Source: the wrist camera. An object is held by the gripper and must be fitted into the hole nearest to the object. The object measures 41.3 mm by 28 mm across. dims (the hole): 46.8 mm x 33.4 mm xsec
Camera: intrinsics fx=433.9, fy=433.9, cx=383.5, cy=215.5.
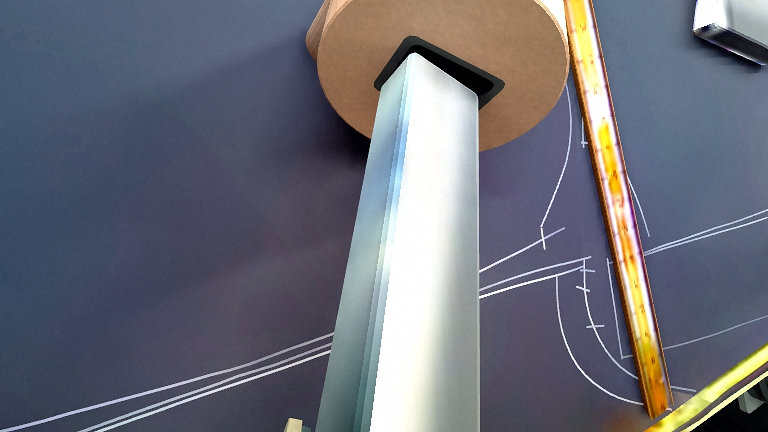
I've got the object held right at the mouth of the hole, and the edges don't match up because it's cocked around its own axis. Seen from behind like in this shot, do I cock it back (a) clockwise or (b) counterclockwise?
b

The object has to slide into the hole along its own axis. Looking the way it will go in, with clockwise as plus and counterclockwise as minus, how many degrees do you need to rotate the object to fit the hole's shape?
-6°

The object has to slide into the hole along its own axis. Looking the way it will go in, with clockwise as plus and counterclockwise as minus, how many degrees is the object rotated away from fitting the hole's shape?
+6°

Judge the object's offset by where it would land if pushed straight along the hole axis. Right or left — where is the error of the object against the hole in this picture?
Left

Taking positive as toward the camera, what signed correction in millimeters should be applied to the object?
-2.2 mm

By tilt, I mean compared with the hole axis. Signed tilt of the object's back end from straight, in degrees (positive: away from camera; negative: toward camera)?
-8°

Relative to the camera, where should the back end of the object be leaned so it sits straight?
Away from the camera

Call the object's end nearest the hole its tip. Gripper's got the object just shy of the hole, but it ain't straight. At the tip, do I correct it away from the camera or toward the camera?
Toward
